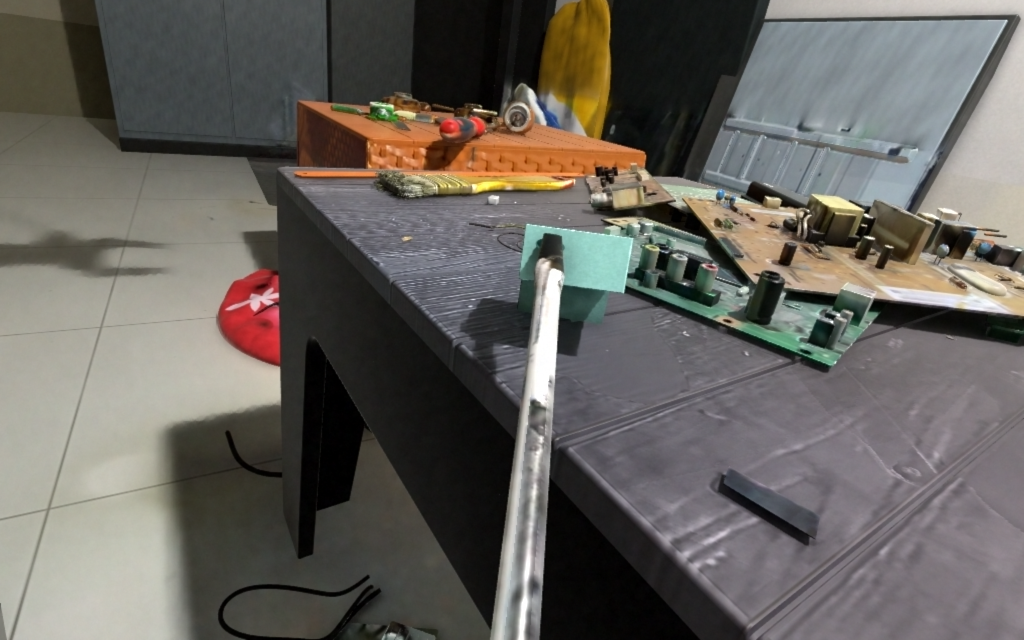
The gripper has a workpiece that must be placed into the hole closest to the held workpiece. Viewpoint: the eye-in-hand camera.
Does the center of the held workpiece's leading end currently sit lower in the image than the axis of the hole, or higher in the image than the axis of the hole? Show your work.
Leading end at [552, 234], hole at [550, 245]
Gap along the axis ≈ 0.9 mm
Pushed straight in, it lands at [552, 234]
Its miss has a component of 10.8 px up in the image
Scale that way ≈ 3.05 px/mm
Offset = 10.8 / 3.05 = 3.5 mm
Answer: higher
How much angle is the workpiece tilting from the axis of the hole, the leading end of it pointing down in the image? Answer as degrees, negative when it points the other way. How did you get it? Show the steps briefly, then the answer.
Leading end at [552, 234]
50 mm back along its center line: [544, 329]
If it were straight, that would be at [555, 235]
The difference has a component of 95.9 px down in the image
At about 4.1 px/mm, that's 95.9 / 4.1 = 23.4 mm
Its tail end leans asin(23.4 / 50) = 28° that way, so its leading end points up in the image
Answer: -28
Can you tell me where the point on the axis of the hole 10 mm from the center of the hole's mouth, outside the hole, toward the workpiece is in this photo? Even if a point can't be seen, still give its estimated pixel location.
[550, 246]
